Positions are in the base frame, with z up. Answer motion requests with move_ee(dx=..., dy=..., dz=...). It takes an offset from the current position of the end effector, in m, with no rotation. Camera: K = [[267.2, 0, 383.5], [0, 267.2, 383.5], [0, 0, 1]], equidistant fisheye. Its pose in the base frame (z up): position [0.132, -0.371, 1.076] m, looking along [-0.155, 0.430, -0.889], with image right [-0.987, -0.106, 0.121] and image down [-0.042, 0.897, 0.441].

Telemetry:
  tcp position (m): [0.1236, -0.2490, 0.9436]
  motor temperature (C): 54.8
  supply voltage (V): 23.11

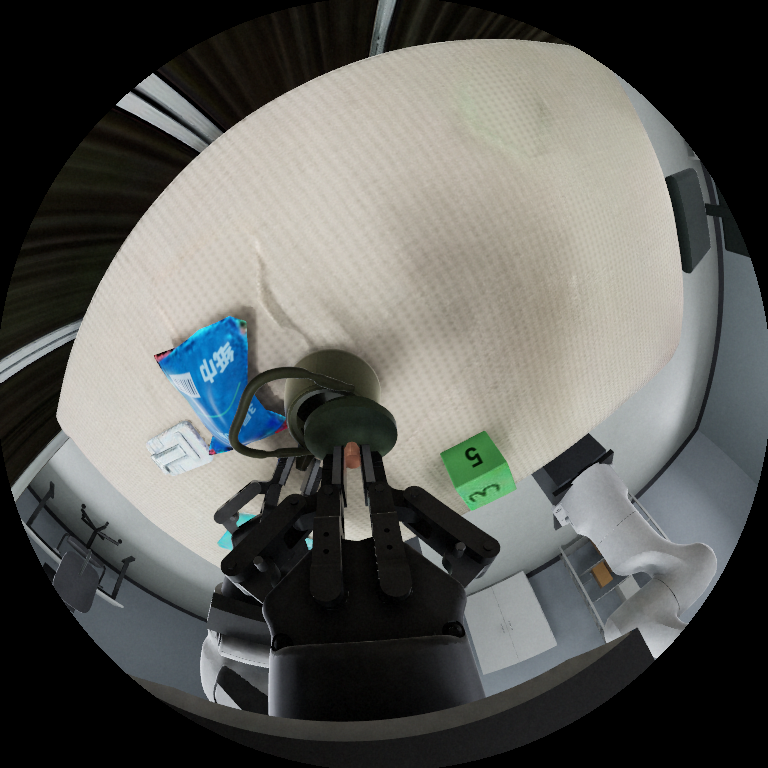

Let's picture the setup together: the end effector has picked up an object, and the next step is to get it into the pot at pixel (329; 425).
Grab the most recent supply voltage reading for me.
23.11 V

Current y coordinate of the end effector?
-0.2490

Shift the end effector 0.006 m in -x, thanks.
move_ee(dx=-0.0060, dy=0.0000, dz=0.0000)

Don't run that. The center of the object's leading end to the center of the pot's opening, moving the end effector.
move_ee(dx=0.0166, dy=0.0205, dz=-0.0274)
